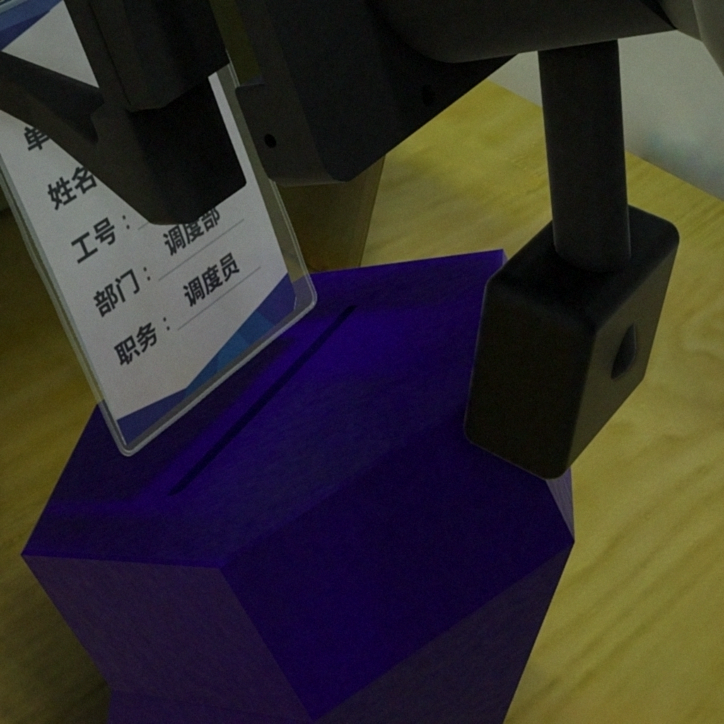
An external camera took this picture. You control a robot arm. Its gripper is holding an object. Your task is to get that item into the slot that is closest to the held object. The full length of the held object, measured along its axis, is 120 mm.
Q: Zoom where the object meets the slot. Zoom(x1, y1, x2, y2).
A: zoom(30, 140, 460, 570)
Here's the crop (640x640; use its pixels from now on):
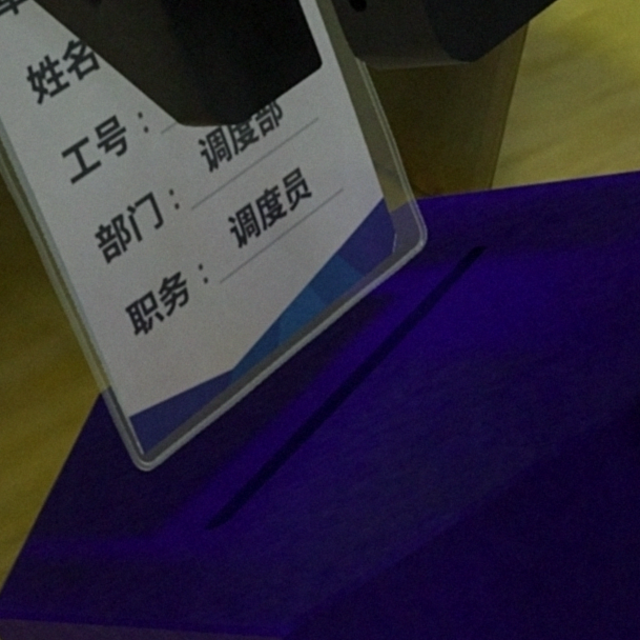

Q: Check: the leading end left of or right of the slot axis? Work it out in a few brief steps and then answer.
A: Leading end at x=295, y=354, slot at x=356, y=378
Gap along the axis ≈ 8.2 mm
Pushed straight in, it lands at x=318, y=395
Its miss has a component of 41.7 px left
Scale that way ≈ 6.06 px/mm
Offset = 41.7 / 6.06 = 6.9 mm
Answer: left

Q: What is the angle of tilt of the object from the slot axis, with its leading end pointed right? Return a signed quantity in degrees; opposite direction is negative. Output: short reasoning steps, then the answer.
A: Leading end at x=295, y=354
30 mm back along its center line: x=230, y=191
If it were straight, that would be at x=208, y=201
The difference has a component of 24.4 px right
At about 6.32 px/mm, that's 24.4 / 6.32 = 3.9 mm
Its back end leans asin(3.9 / 30) = 7° that way, so its leading end points left
Answer: -7

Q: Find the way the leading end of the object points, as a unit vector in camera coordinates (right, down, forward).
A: [0.31, 0.87, 0.39]

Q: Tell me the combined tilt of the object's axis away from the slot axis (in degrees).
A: 7
